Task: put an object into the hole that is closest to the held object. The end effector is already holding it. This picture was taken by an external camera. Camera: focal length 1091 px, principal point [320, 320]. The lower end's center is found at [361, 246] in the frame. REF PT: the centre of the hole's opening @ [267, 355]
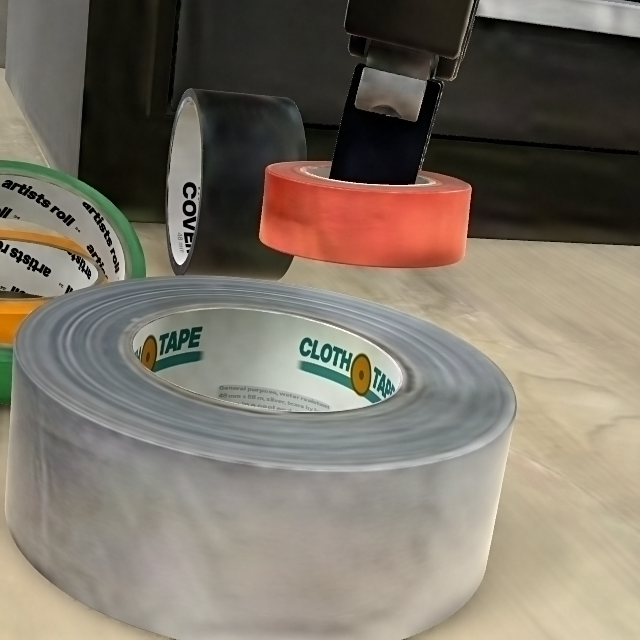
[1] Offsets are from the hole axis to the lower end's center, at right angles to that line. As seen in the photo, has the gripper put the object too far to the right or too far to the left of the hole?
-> It has put it too far to the right.
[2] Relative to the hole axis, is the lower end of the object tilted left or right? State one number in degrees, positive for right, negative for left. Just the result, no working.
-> 3
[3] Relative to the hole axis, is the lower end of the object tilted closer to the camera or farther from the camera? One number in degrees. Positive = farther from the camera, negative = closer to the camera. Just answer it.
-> -5
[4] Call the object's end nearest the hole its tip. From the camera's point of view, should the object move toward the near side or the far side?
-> Toward the far side.
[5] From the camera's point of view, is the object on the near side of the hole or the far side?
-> The near side.
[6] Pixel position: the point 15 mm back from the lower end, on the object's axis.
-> [366, 189]
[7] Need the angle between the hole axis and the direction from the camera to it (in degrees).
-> 69°
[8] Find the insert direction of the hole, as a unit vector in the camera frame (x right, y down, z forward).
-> [-0.14, 0.94, 0.33]
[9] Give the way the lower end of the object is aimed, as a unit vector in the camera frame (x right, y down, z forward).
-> [-0.09, 0.97, 0.25]
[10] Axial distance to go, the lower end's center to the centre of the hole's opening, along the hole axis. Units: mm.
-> 39 mm
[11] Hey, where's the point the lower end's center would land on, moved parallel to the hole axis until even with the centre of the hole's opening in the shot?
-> [339, 382]
